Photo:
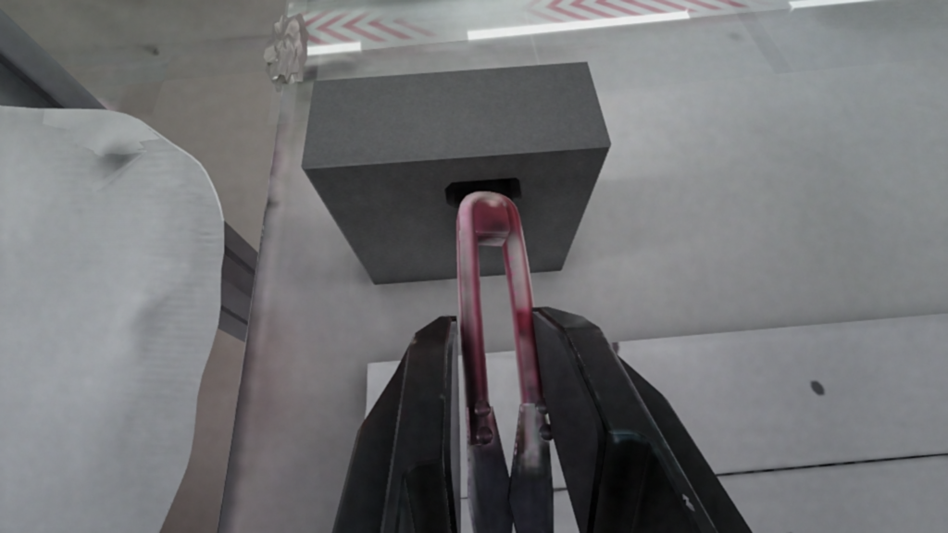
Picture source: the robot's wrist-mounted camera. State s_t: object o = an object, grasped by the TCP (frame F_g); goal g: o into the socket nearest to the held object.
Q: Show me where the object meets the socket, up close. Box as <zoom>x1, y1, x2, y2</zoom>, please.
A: <zoom>310, 130, 650, 470</zoom>
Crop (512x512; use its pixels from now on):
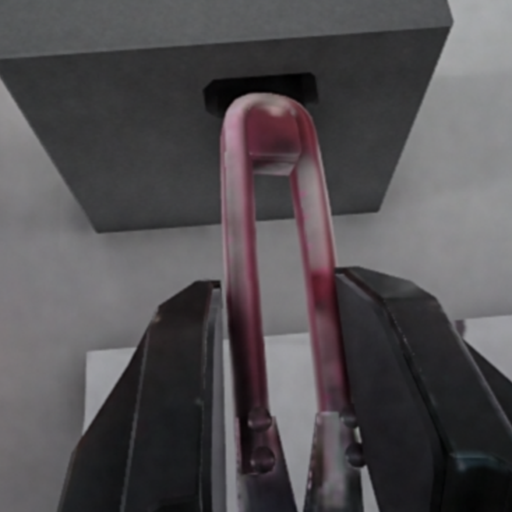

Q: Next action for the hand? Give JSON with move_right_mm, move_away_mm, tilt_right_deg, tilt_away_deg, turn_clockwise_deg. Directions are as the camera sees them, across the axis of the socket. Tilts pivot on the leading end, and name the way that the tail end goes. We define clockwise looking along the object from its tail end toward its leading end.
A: {"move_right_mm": -0.7, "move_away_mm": 0.2, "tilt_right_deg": 1, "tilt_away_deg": 1, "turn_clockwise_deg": -13}

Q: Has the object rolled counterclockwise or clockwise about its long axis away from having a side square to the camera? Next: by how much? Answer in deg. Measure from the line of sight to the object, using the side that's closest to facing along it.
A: Clockwise, 17°

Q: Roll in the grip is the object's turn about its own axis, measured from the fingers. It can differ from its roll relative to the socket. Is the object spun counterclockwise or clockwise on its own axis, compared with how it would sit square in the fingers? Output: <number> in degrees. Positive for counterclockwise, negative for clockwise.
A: -14

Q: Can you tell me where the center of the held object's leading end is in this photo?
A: [265, 100]

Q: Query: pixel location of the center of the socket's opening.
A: [262, 96]

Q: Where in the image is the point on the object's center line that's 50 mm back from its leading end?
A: [286, 338]

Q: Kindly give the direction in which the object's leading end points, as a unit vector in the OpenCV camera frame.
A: [-0.06, -0.89, 0.46]

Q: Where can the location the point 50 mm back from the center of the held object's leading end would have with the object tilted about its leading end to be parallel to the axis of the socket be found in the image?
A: [290, 339]

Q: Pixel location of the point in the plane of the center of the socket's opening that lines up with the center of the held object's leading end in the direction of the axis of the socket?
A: [265, 95]
